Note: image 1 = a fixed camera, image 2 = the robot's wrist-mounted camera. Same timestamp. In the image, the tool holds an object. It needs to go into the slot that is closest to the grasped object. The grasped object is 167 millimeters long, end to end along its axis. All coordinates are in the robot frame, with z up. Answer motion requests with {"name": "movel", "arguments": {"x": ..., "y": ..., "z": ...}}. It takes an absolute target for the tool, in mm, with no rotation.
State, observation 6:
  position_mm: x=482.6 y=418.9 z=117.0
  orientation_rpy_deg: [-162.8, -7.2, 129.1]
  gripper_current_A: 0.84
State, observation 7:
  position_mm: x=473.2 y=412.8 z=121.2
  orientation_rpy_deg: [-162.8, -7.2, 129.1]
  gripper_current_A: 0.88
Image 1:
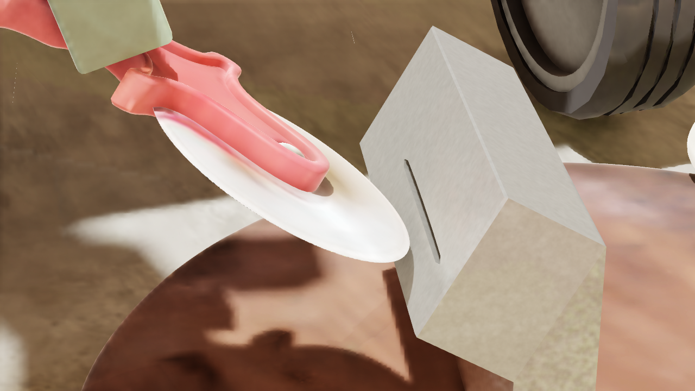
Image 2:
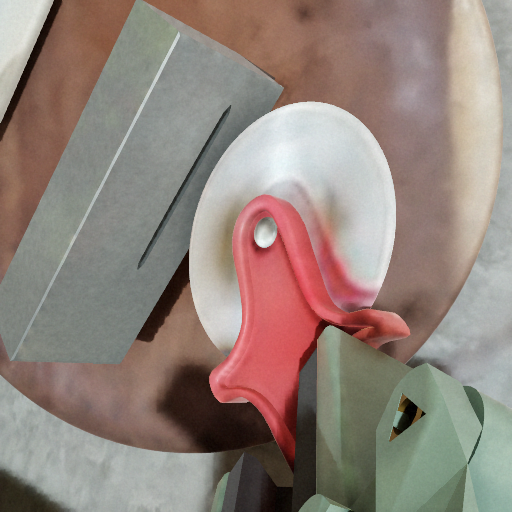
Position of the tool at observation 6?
x=482.6 y=418.9 z=117.0
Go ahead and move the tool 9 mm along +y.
{"name": "movel", "arguments": {"x": 473.2, "y": 421.8, "z": 121.2}}
